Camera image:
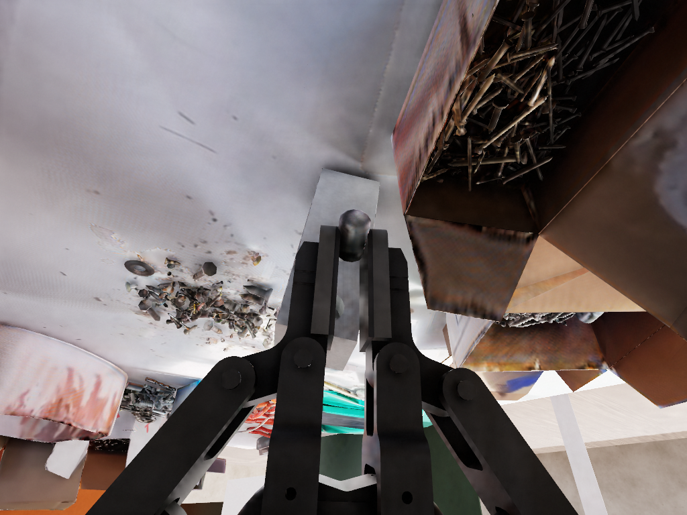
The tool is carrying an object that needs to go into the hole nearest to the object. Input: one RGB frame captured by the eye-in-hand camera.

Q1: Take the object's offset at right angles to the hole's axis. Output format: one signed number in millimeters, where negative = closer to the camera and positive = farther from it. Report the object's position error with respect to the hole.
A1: 9.8
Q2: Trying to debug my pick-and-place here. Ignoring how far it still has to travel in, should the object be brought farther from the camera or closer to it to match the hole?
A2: Closer
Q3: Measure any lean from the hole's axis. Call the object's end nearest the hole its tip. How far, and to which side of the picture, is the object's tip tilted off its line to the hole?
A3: 5° to the right
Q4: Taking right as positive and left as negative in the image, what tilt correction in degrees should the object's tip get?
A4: -5°
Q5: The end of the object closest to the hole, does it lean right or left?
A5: It leans right.
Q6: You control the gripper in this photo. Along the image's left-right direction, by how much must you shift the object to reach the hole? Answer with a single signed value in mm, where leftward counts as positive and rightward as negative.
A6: +1.6 mm
